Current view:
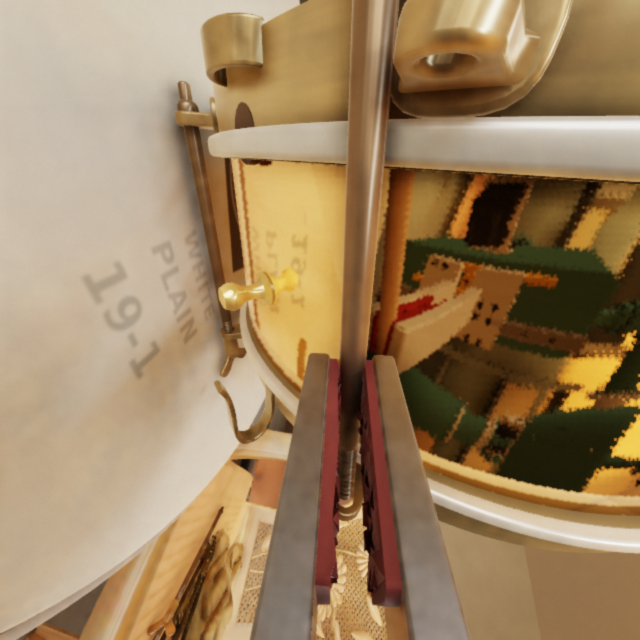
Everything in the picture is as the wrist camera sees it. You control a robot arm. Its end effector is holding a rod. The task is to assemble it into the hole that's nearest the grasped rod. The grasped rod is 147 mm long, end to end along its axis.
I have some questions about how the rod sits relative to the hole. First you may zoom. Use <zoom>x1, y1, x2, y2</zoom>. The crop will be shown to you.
<zoom>300, 400, 400, 500</zoom>
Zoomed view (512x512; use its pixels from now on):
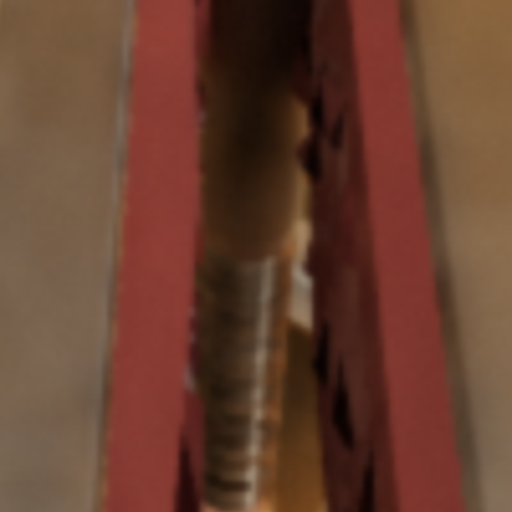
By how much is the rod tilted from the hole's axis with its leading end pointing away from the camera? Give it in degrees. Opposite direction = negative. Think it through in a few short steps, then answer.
If it were straight, the rod would be seen about 24° from end-on
It's seen about 29° from end-on
Its rear end leans 29 - 24 = 5° further from the camera, so its leading end points nearer to the camera
Answer: -5
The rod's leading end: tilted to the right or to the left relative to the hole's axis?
Right
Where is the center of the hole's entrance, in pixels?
(232, 491)
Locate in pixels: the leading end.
(228, 469)
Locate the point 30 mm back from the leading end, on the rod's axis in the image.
(248, 165)
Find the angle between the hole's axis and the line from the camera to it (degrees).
24 degrees
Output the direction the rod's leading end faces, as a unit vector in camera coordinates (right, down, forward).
[0.01, 0.90, 0.43]
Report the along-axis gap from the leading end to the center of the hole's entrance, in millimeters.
3.4 mm
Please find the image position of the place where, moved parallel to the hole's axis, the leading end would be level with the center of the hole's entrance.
(222, 492)
